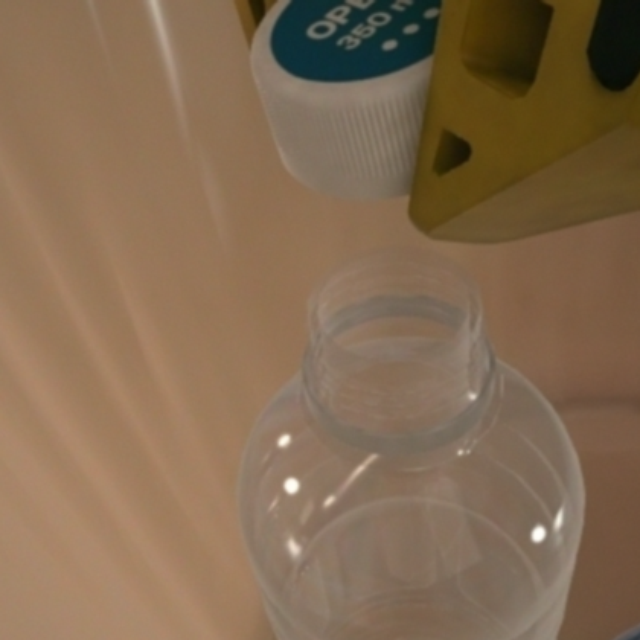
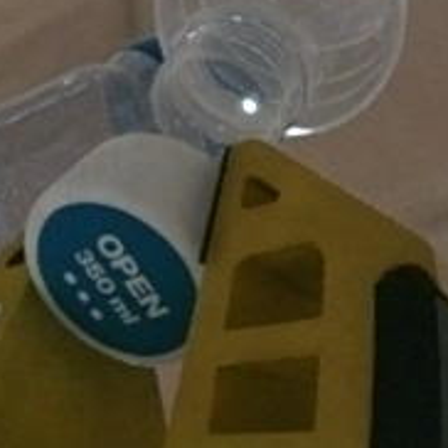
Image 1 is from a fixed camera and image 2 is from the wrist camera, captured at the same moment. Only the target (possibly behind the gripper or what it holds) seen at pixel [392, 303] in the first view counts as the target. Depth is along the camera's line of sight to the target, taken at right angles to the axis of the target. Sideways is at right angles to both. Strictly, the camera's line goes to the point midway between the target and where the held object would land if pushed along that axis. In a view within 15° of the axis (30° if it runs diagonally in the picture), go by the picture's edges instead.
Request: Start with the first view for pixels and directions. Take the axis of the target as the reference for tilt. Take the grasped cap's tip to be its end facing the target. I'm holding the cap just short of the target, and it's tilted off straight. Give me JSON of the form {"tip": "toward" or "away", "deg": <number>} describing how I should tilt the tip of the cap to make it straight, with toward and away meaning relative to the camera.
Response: {"tip": "toward", "deg": 3}
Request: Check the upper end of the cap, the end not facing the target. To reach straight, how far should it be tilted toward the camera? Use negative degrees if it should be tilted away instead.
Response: -3°
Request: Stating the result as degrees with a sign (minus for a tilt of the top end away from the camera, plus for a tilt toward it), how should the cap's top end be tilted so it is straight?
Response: -3°
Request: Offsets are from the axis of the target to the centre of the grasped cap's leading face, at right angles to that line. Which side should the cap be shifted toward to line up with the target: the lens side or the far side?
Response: the lens side
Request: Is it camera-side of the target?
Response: No.
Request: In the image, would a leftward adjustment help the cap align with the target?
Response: Yes
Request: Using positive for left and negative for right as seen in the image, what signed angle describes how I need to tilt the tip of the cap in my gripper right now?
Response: 8°
